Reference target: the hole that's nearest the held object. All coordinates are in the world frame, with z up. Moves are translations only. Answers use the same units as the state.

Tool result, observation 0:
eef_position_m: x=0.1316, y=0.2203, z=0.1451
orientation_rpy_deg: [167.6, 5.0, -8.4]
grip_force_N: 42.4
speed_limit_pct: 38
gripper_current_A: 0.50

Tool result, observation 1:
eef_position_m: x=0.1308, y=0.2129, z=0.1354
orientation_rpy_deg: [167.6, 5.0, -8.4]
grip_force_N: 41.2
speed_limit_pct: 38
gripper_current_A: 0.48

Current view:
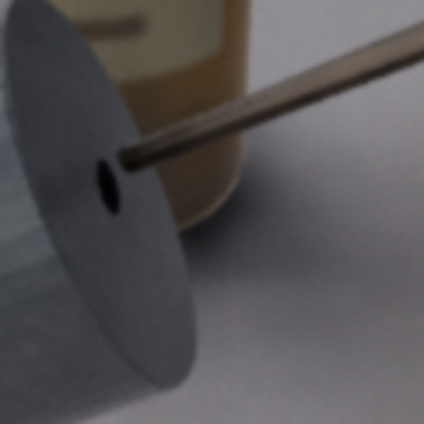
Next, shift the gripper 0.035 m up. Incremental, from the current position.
x=0.0000, y=0.0000, z=0.0350
